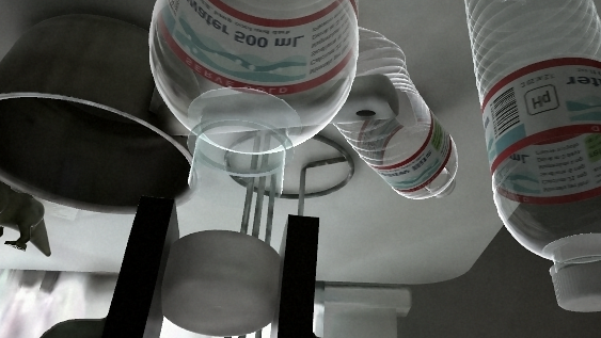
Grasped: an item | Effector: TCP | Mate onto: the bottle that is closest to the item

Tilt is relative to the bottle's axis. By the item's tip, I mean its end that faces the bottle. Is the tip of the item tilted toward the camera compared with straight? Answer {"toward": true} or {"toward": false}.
{"toward": false}
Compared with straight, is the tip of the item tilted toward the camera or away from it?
The tip is tilted 15° away from the camera.
